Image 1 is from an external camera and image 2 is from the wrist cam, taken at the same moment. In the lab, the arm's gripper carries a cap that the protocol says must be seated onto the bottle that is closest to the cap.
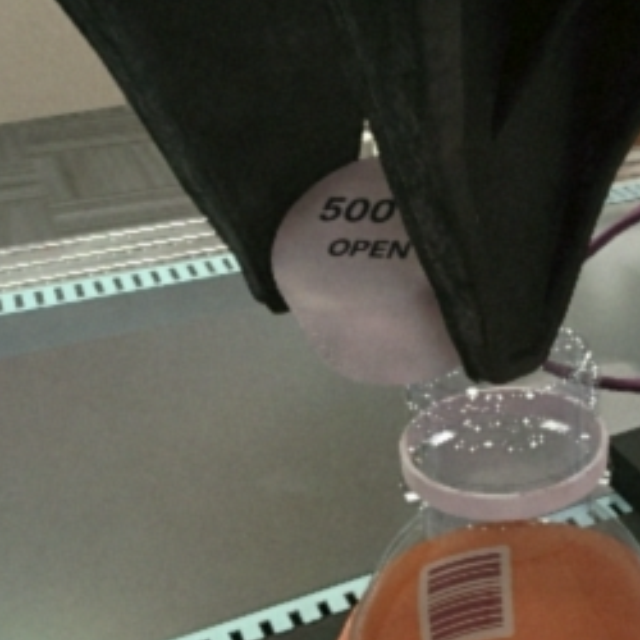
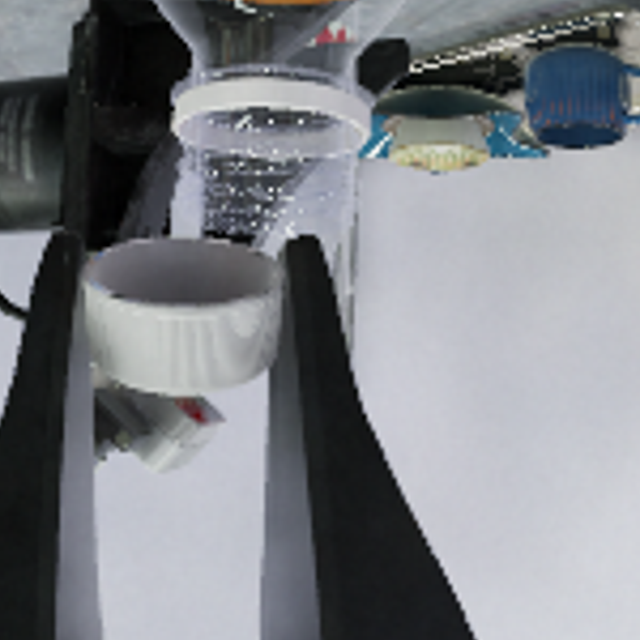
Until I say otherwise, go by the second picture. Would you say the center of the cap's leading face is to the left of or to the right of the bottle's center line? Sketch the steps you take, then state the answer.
Leading end at (183, 268), bottle at (268, 224)
Gap along the axis ≈ 7.0 mm
Pushed straight on, it lands at (186, 222)
Its miss has a component of 82.4 px left
Scale that way ≈ 6.68 px/mm
Offset = 82.4 / 6.68 = 12.3 mm
Final answer: left
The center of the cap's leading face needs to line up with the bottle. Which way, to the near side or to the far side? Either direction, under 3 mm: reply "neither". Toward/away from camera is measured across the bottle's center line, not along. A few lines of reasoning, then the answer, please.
The second picture: leading end at (183, 268), bottle at (268, 224)
The first picture: leading end at (415, 295), bottle at (500, 355)
Let g be the gap along the axis, d the offset away from the second picture's camera, and s the offset to the right in the second picture
s ≈ -12.3 mm
In the second picture it looks 7.1 mm out along the axis: 0.99 g + 0.16 d + 0.01 s = 7.1
In the first picture it looks 8.7 mm out along the axis: 0.88 g - 0.39 d - 0.25 s = 8.7
Solving: g = 7.1 mm, d = 1.5 mm
Final answer: neither
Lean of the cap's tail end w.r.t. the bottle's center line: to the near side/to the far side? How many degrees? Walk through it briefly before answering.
If it were straight, the cap would be seen about 84° from end-on
It's seen about 111° from end-on
Its tail end leans 111 - 84 = 27° to the far side, so its leading end points to the near side
Final answer: 27° to the far side
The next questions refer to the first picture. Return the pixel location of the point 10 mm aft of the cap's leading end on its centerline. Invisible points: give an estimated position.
(389, 246)
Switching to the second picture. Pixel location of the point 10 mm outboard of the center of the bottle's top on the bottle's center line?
(265, 291)
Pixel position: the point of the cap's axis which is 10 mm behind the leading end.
(183, 329)
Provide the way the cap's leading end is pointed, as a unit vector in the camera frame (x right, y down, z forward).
[0.04, -0.93, -0.37]
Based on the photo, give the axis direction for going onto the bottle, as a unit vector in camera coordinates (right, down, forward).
[0.05, -0.99, 0.09]
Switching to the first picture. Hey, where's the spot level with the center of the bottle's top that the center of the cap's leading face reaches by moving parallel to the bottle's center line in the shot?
(419, 341)
